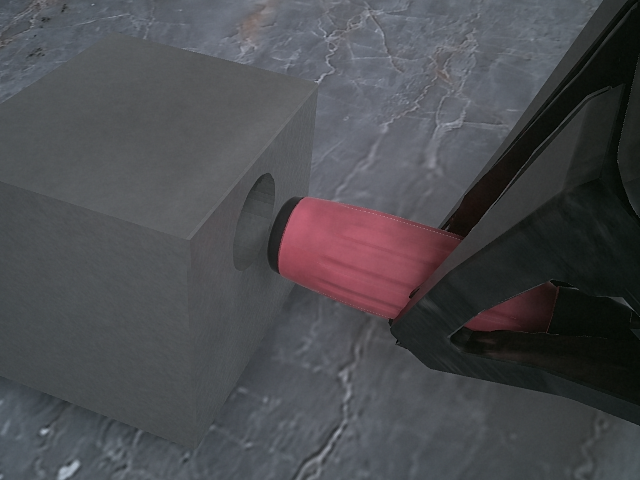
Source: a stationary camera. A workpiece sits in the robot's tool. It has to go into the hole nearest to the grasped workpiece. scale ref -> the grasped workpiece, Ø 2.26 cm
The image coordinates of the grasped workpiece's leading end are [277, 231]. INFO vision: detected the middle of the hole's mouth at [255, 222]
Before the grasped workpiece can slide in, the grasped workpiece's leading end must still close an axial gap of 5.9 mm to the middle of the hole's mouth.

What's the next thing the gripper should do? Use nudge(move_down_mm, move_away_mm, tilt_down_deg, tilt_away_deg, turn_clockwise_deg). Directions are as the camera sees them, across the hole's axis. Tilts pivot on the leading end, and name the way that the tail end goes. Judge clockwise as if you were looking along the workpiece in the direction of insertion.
nudge(-0.3, -0.2, -1, 1, 0)
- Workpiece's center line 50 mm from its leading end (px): [487, 298]
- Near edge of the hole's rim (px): [238, 217]
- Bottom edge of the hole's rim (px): [240, 271]
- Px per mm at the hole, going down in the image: 4.2
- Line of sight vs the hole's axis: 72°
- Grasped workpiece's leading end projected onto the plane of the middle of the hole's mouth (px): [254, 224]
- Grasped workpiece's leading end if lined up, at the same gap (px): [278, 229]
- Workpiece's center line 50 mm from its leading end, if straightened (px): [488, 294]
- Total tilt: 2°
